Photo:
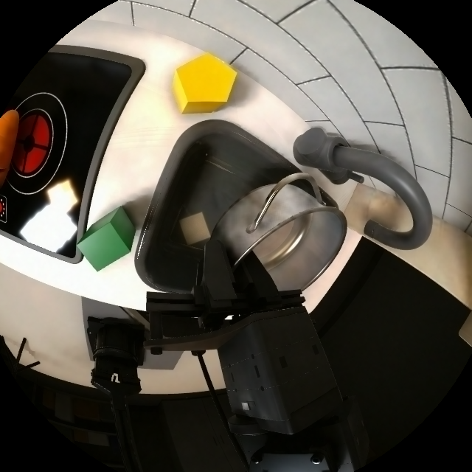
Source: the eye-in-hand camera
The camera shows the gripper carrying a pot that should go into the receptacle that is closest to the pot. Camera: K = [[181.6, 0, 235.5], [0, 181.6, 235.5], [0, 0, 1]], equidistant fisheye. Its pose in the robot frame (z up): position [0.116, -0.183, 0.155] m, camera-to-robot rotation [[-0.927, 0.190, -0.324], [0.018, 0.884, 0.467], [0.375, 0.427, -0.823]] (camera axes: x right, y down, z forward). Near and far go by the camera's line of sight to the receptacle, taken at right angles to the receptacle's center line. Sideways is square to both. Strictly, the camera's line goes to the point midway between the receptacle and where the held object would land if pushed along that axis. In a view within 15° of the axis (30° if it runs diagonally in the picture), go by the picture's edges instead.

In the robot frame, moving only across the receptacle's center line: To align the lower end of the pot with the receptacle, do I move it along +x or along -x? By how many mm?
-x, 7 mm
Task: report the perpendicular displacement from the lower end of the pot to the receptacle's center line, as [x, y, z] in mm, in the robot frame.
[-7.5, 19.4, 0.0]
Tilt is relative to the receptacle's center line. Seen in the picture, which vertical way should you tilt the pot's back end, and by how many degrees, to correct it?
Up, 8.7°
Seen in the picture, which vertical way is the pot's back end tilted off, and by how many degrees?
Down, 8.7°
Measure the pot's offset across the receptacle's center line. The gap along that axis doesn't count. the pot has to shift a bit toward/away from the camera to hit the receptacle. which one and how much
away, 19 mm
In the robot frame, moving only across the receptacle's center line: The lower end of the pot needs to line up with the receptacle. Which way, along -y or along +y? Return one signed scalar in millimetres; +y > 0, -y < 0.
19
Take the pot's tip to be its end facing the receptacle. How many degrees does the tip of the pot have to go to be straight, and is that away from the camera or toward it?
10.9°, away from the camera
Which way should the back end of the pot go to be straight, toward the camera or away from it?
Toward the camera, by 10.9°.
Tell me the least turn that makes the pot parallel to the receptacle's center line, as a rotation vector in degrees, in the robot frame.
[14, 1, 0]
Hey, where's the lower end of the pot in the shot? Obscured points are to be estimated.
(261, 232)
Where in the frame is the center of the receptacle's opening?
(261, 242)
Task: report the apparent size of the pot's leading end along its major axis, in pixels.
98 px
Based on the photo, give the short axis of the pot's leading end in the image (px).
64 px
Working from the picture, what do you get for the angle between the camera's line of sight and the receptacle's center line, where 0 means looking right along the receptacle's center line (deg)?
41.5°
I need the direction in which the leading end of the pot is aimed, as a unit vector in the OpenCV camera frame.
[-0.39, -0.62, 0.68]
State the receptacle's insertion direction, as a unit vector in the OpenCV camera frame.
[-0.38, -0.43, 0.82]
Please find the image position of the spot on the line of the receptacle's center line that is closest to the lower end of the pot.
(266, 247)
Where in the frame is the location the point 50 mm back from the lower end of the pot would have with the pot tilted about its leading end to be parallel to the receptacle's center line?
(292, 259)
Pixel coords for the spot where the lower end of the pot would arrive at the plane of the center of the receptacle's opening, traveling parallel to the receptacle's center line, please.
(255, 227)
